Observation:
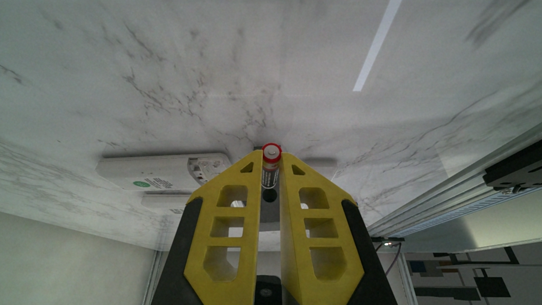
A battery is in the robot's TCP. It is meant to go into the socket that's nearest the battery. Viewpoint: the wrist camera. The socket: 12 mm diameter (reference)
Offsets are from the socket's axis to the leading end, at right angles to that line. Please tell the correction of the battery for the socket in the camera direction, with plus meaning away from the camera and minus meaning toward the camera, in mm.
+3 mm
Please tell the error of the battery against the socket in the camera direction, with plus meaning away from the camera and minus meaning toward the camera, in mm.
-3 mm
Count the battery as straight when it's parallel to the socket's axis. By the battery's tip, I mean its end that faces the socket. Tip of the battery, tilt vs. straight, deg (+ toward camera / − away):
-5°
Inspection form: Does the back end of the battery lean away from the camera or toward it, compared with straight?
The back end leans 5° toward the camera.
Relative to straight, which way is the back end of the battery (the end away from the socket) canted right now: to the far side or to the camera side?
Camera side
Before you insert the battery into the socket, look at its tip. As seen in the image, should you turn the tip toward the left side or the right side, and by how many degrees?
The right side, 3 degrees
